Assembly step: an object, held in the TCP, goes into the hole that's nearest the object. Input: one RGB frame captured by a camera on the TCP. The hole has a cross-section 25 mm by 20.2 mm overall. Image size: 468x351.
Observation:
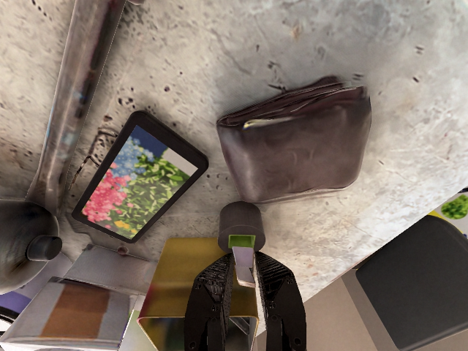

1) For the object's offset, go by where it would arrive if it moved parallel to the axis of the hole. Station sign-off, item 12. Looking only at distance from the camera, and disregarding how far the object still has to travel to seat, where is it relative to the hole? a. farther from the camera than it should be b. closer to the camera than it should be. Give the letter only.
a

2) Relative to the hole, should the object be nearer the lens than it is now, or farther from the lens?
Nearer

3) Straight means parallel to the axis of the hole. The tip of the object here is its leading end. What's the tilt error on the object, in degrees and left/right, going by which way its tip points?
8° right

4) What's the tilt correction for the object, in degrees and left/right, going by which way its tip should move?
8° left

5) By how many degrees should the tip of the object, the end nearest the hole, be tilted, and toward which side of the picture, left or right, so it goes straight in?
8° to the left

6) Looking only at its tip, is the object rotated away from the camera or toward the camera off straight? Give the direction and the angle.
Toward the camera, 9°

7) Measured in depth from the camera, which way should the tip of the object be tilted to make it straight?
Away from the camera

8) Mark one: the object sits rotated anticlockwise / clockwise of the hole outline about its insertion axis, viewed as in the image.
anticlockwise

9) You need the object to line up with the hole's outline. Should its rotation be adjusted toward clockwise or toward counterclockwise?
It should be adjusted toward clockwise.

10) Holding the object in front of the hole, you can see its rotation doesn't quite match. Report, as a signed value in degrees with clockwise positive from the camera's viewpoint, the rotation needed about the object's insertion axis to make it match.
+8 degrees
